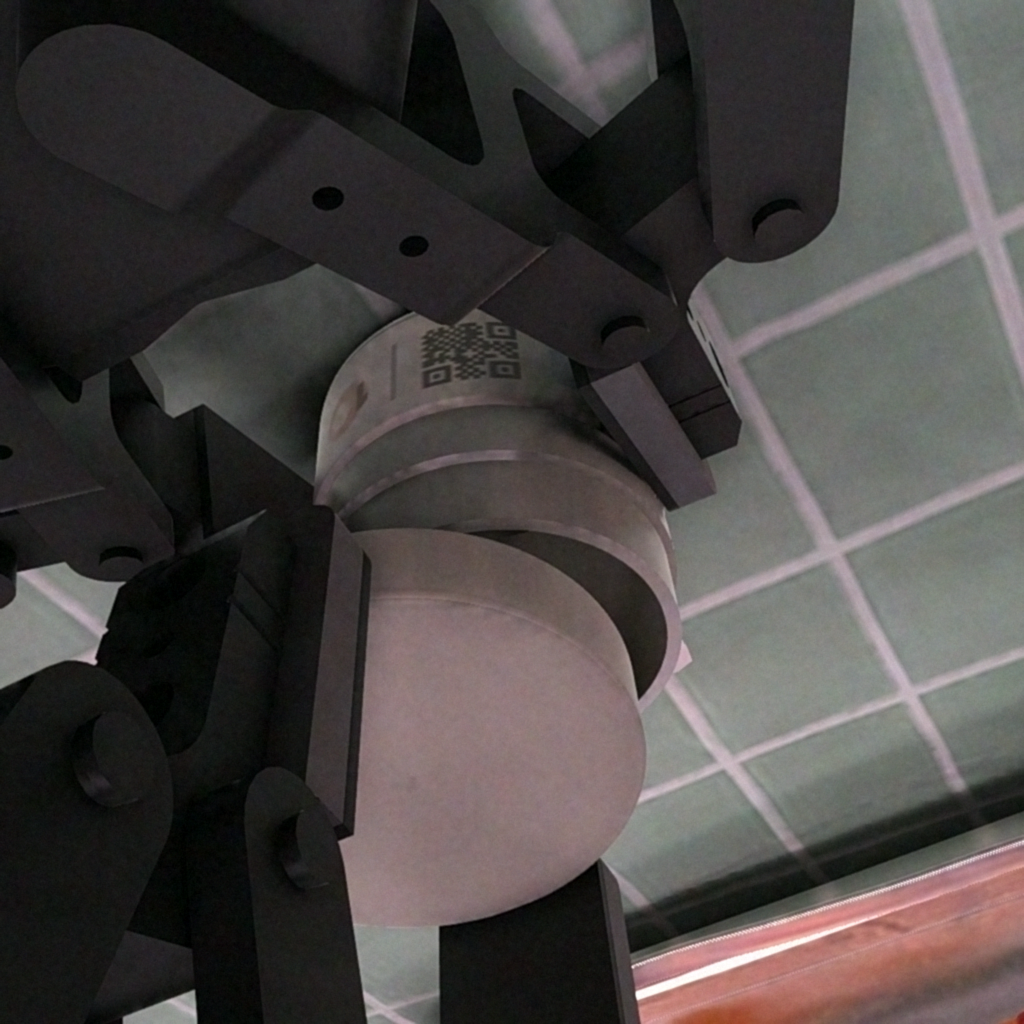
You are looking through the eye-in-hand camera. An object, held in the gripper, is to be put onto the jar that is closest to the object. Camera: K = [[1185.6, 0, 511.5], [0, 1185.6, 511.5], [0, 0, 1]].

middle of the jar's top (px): x=497, y=654
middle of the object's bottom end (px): x=408, y=708
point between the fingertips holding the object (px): x=409, y=758
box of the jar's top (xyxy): [309, 518, 682, 766]
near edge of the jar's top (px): x=498, y=516
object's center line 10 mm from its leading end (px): x=407, y=773
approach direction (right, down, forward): [-0.07, -0.67, 0.74]
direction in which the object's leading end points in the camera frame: [-0.06, -0.58, 0.81]
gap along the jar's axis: 8 mm
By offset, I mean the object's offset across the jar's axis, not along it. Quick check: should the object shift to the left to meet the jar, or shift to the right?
It should shift to the right.
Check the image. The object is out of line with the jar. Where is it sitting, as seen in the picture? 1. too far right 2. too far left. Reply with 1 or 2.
2
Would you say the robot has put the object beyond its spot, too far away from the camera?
No
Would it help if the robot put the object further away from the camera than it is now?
Yes
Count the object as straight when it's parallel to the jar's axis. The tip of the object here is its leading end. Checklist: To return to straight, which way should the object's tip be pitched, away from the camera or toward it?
The tip should be pitched 6.6° toward the camera.
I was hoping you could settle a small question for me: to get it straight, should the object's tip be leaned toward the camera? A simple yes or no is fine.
Yes
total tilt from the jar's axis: 6.6°
